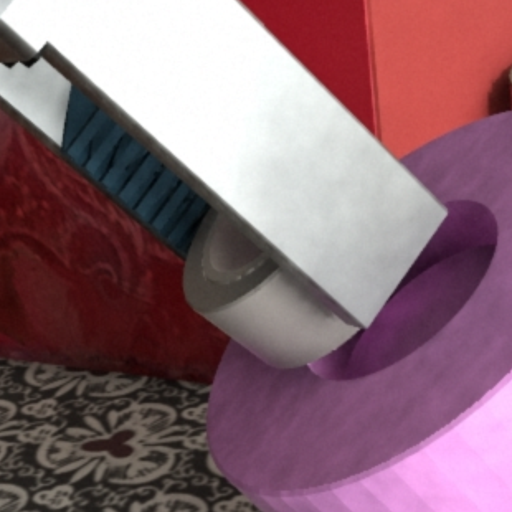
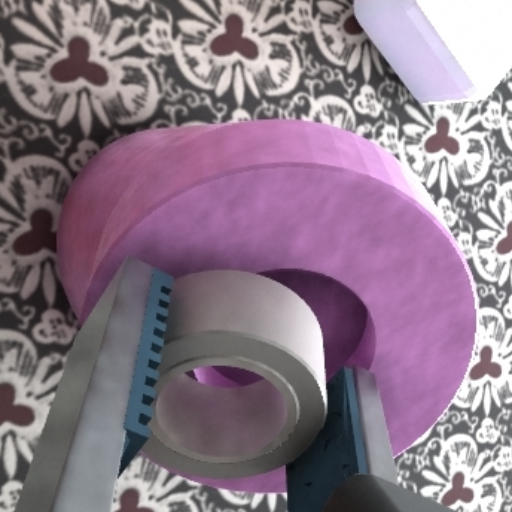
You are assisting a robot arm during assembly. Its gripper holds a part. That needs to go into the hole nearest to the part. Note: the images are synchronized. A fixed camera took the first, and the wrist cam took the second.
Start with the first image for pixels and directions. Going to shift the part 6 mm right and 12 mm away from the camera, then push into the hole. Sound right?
Not yet. That move goes the wrong way. Swing the part's rear end 7.3 deg right and 2.4 deg away from the camera, pivoting on its leading end. Shift the part 6 mm right and 12 mm toward the camera. Then push it straight in.
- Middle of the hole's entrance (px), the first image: [397, 288]
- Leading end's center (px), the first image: [335, 273]
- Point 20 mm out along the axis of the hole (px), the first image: [324, 207]
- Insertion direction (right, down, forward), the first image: [0.63, 0.63, 0.45]
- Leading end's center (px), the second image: [226, 345]
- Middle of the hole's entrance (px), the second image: [284, 349]
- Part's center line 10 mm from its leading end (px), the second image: [224, 379]
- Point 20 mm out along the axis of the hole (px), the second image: [292, 410]
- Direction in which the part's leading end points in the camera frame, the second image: [-0.02, -0.58, 0.81]
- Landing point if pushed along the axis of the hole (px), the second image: [226, 333]
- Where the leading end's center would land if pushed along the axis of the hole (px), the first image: [350, 289]

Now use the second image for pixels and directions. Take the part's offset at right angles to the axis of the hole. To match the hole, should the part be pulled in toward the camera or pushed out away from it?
Pushed out
